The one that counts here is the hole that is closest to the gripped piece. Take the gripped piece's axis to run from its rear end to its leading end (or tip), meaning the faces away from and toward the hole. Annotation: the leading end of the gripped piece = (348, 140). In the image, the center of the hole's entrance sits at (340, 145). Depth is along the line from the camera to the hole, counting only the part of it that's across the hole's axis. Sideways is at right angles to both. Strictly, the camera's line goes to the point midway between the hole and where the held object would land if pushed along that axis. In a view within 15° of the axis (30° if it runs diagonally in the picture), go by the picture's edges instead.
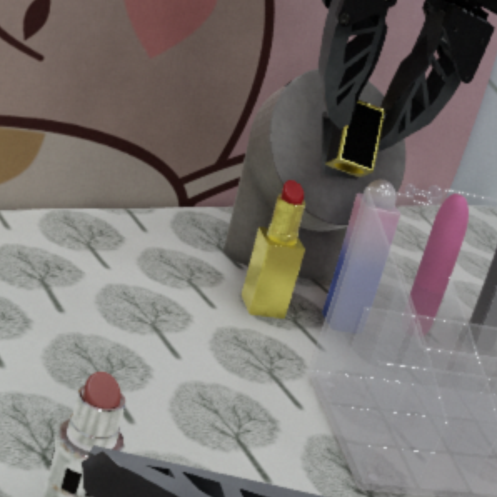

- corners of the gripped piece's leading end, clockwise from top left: (337, 104), (371, 117), (359, 177), (324, 164)
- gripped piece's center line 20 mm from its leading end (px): (361, 134)
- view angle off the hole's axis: 28 degrees
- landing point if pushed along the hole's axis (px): (339, 144)
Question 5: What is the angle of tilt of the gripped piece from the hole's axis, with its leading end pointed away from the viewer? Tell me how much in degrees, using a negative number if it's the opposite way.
6
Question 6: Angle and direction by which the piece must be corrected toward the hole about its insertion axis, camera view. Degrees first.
12° counterclockwise
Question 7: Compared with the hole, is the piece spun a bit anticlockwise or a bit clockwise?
clockwise
